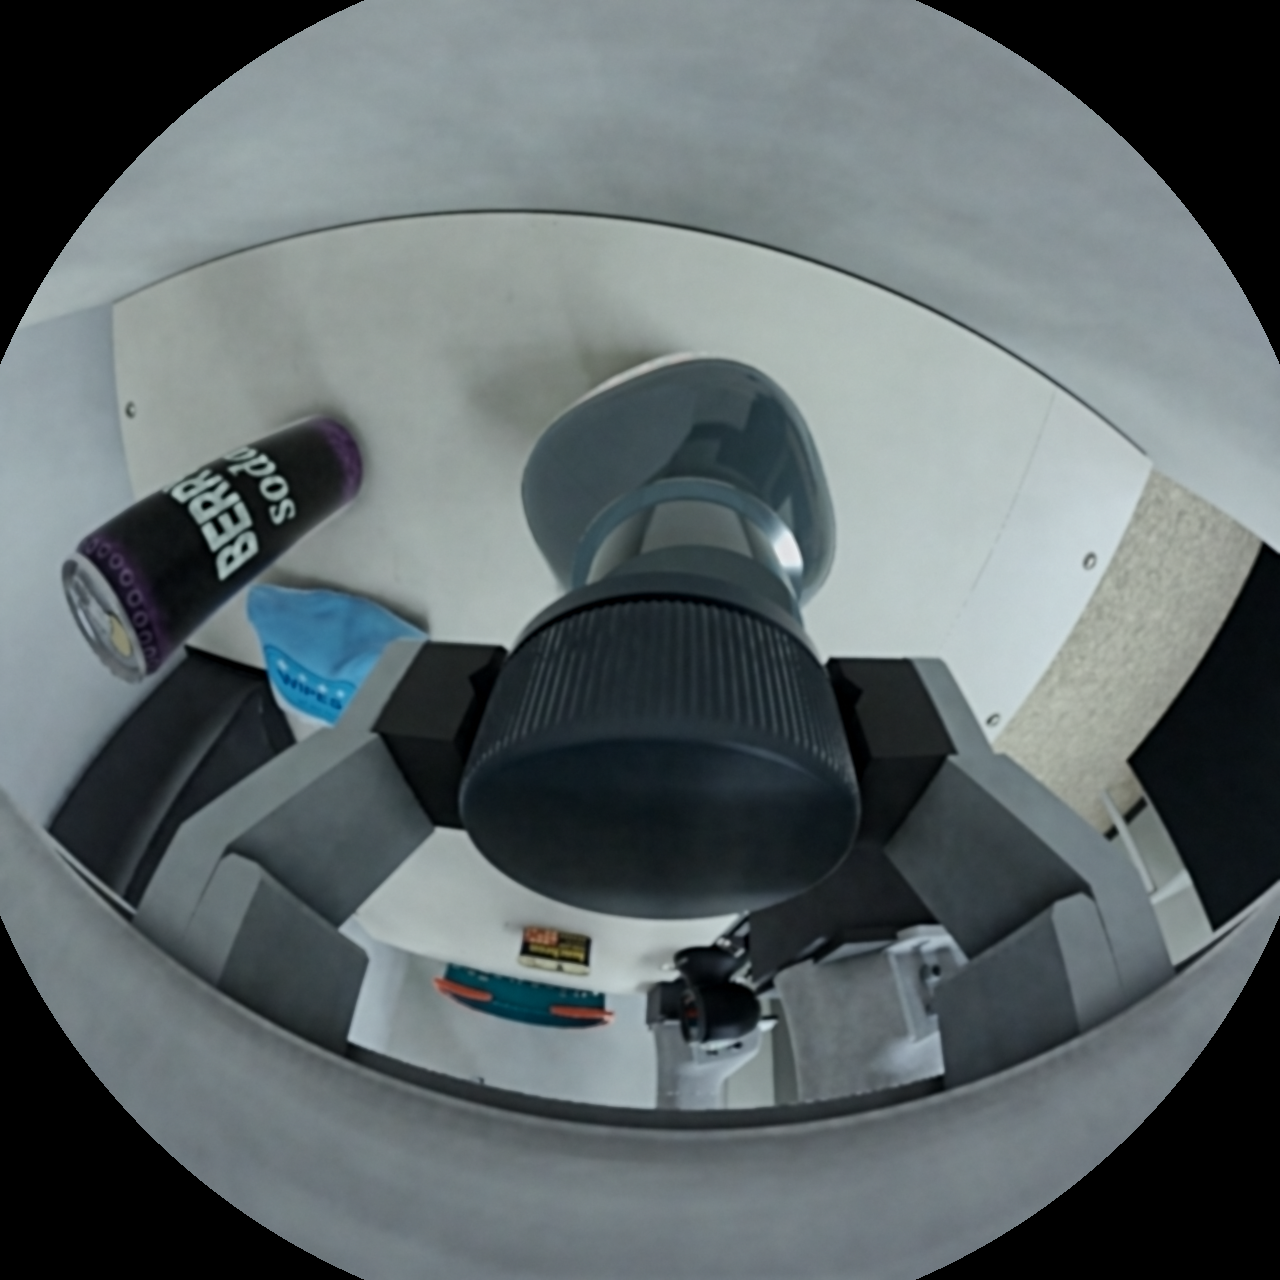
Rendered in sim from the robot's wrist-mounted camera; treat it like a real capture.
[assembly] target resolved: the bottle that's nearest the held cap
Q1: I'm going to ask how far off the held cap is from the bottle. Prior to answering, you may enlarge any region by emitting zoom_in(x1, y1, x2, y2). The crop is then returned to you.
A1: zoom_in(380, 490, 850, 960)
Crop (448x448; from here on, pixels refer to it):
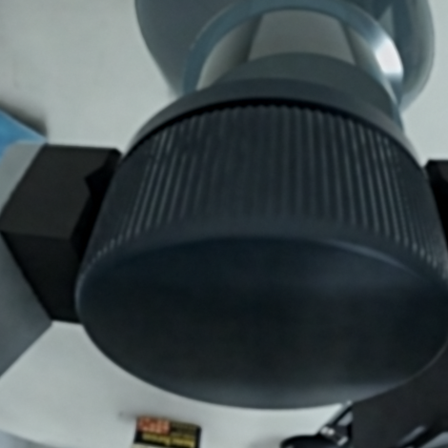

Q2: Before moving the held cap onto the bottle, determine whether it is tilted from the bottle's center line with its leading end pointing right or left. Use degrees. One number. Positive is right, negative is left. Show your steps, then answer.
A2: Leading end at (270, 215)
10 mm back along its center line: (267, 281)
If it were straight, that would be at (268, 279)
The difference has a component of 0.5 px left
At about 9.18 px/mm, that's 0.5 / 9.18 = 0.1 mm
Its tail end leans asin(0.1 / 10) = 1° that way, so its leading end points right
=> 1

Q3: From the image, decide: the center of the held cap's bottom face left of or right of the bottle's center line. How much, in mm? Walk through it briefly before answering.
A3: Leading end at (270, 215), bottle at (295, 155)
Gap along the axis ≈ 12.4 mm
Pushed straight on, it lands at (272, 154)
Its miss has a component of 23.1 px left
Scale that way ≈ 6.9 px/mm
Offset = 23.1 / 6.9 = 3.3 mm
=> 3.3 mm left

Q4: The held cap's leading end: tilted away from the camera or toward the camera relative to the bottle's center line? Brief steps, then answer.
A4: Leading end at (270, 215)
10 mm back along its center line: (267, 281)
If it were straight, that would be at (268, 279)
The difference has a component of 2.1 px away from the camera
At about 5.43 px/mm, that's 2.1 / 5.43 = 0.4 mm
Its tail end leans asin(0.4 / 10) = 2° that way, so its leading end points toward the camera
=> toward

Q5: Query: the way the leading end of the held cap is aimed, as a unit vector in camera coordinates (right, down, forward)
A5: [0.06, -0.62, 0.78]

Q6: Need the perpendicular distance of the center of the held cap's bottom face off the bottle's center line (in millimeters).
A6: 3.3

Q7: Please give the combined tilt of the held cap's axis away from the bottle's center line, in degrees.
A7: 2
